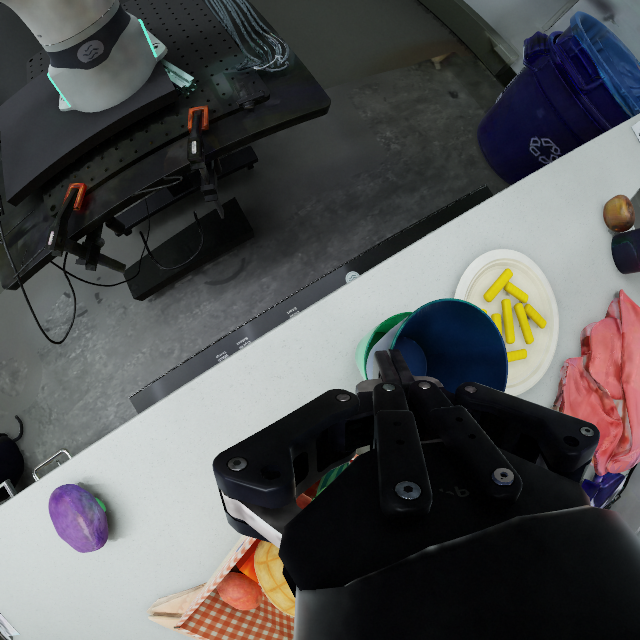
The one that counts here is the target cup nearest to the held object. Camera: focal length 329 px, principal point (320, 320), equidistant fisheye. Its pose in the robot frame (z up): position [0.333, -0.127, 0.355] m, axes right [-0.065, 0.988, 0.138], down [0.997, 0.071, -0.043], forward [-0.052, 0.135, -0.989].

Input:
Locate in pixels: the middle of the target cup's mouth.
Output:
(411, 361)
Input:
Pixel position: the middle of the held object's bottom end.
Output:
(397, 367)
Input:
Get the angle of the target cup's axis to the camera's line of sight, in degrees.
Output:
24
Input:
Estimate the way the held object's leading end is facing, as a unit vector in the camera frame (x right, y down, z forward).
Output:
[-0.15, 0.11, 0.98]
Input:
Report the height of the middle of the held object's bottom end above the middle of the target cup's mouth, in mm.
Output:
4
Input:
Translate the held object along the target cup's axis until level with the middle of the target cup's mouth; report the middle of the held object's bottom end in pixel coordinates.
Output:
(396, 366)
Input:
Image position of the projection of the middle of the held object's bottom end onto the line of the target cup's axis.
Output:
(413, 361)
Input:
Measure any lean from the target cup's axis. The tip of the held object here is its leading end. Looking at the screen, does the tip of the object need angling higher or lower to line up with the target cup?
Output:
Higher
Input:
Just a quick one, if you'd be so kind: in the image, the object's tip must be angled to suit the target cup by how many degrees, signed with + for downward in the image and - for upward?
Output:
-4°
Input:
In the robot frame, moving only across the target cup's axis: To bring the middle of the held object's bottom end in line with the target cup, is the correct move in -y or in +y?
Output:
+y
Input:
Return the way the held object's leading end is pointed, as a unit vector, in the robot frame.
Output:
[0.07, -0.01, -1.00]
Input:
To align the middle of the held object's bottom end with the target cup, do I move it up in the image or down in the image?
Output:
up
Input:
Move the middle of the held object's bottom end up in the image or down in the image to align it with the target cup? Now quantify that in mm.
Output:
7 mm up
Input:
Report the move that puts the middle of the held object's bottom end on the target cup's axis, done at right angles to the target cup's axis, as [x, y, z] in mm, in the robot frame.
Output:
[-4.6, 12.9, 0.0]
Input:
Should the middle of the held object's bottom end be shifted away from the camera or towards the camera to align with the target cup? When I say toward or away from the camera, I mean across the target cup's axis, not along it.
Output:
away
